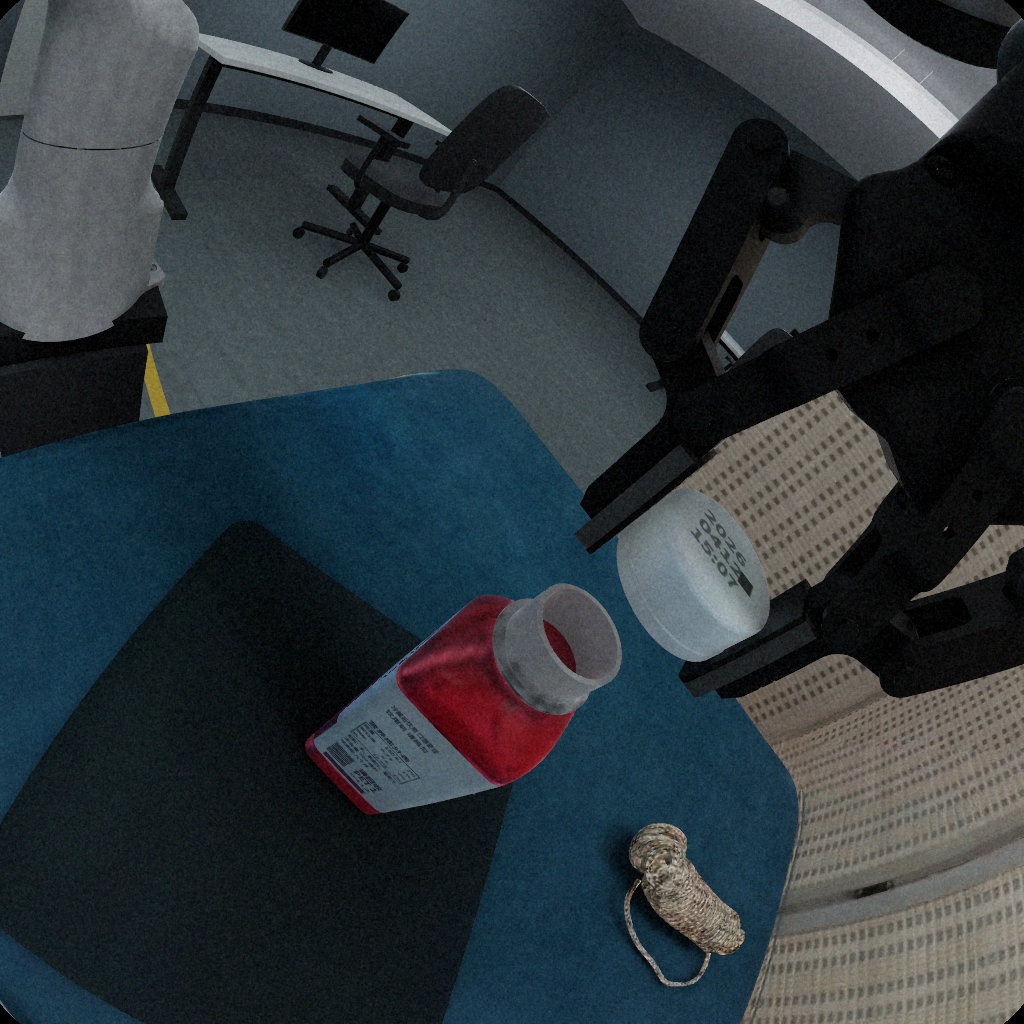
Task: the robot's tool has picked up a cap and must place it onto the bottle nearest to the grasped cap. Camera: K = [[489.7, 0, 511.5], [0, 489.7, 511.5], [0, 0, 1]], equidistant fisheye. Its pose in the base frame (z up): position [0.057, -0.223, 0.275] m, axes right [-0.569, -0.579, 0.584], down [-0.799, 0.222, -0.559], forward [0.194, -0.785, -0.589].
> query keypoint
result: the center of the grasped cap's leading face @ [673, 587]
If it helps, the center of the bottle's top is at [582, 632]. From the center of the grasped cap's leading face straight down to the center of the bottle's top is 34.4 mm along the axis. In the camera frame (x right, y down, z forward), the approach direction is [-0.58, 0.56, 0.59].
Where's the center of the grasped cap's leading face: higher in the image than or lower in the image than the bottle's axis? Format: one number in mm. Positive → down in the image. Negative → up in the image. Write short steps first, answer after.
Leading end at [673, 587], bottle at [582, 632]
Gap along the axis ≈ 34.4 mm
Pushed straight on, it lands at [583, 643]
Its miss has a component of 10.0 px down in the image
Scale that way ≈ 3.35 px/mm
Offset = 10.0 / 3.35 = 3.0 mm
=> 3.0

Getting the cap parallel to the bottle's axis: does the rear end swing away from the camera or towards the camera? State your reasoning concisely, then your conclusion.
Leading end at [673, 587]
10 mm back along its center line: [703, 569]
If it were straight, that would be at [704, 567]
The difference has a component of 1.4 px towards the camera
At about 1.56 px/mm, that's 1.4 / 1.56 = 0.9 mm
Its rear end leans asin(0.9 / 10) = 5° that way, so its leading end points away from the camera
=> Away

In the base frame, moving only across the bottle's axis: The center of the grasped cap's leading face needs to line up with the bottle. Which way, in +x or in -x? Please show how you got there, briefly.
Move down in the image ≈ -3.0 mm, along [-0.99, 0.13, 0.00]
Move away from the camera ≈ 2.4 mm, along [-0.13, -0.99, 0.00]
x: -3.0 × -0.99 + 2.4 × -0.13 = 2.7 mm
=> +x

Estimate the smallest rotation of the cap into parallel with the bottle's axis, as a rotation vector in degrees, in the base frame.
[5, 0, 0]

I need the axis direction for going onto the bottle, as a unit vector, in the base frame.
[0.00, 0.00, -1.00]

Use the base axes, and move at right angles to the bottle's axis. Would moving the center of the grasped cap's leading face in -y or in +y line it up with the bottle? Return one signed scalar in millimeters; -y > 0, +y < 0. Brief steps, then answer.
Move down in the image ≈ -3.0 mm, along [-0.99, 0.13, 0.00]
Move away from the camera ≈ 2.4 mm, along [-0.13, -0.99, 0.00]
y: -3.0 × 0.13 + 2.4 × -0.99 = -2.8 mm
=> 2.8

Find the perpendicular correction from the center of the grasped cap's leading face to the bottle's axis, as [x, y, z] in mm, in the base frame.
[2.7, -2.8, 0.0]

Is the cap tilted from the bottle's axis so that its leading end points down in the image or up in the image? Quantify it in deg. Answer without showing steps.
1 deg up

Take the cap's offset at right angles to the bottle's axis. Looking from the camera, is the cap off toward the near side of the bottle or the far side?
Near side

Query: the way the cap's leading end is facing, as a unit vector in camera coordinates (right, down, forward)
[-0.53, 0.53, 0.66]

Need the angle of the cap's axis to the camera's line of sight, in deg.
58
